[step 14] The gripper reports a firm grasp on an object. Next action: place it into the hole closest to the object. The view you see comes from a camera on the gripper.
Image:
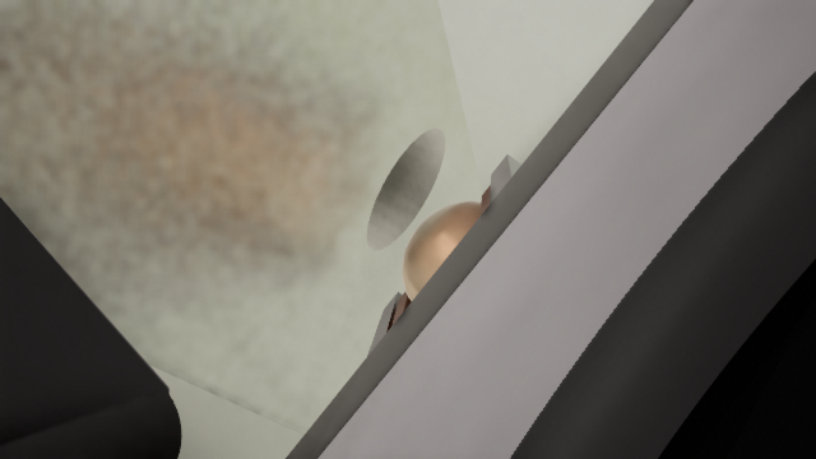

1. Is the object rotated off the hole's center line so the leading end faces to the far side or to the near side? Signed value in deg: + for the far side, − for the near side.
1
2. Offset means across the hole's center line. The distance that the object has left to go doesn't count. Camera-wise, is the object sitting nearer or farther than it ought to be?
nearer
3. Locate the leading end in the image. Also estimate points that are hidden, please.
[424, 224]
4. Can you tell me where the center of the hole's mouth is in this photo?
[407, 190]
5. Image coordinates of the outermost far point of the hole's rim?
[425, 201]
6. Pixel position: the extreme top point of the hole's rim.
[442, 129]
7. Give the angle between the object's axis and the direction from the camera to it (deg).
73
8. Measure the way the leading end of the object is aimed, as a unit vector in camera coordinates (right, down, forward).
[-0.68, -0.66, 0.31]
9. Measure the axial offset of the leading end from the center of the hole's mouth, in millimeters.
7
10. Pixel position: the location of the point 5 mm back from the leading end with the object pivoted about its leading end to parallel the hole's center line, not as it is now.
[453, 241]
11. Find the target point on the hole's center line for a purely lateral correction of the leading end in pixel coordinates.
[446, 212]
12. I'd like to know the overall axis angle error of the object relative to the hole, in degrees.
13
